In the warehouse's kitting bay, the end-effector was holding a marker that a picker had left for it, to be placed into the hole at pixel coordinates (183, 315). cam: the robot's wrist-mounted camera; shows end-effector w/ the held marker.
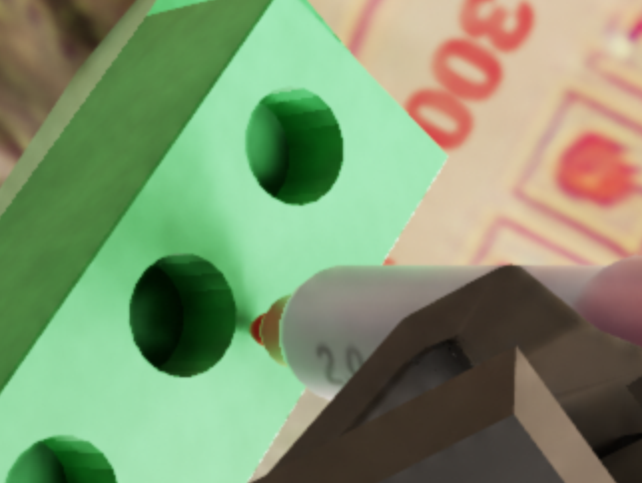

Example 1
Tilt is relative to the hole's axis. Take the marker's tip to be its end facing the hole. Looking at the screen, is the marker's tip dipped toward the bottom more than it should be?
No
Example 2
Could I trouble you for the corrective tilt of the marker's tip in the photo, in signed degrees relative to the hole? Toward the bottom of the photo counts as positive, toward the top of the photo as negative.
+2°
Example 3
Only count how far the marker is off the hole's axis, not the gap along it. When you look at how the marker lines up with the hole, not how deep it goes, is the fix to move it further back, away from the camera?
No
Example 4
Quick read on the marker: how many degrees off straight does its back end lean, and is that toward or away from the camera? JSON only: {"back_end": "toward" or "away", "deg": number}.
{"back_end": "toward", "deg": 3}
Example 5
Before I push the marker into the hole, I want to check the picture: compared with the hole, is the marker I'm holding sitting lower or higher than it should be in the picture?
lower
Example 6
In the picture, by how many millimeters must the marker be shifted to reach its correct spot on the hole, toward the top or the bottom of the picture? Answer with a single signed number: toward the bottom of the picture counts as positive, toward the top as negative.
-2 mm
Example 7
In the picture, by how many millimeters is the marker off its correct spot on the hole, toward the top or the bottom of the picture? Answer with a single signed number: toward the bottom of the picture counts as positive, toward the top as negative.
+2 mm
